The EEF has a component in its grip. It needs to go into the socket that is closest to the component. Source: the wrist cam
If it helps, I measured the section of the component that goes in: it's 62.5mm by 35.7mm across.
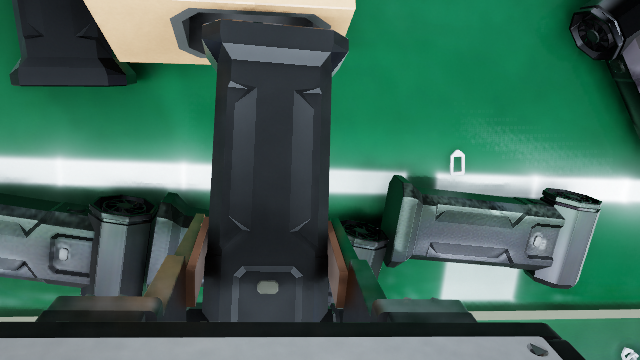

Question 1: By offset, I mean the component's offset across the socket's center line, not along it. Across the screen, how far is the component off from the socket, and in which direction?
10.9 mm to the right

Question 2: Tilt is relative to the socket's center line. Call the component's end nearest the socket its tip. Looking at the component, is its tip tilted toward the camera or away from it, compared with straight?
toward

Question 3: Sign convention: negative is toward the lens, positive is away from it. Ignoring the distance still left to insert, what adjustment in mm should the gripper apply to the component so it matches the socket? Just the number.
19.2

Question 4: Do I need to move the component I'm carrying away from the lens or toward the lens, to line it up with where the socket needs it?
I need to move it away from the lens.

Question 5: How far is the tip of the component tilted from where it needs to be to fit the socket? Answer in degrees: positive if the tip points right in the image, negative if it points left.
+3°
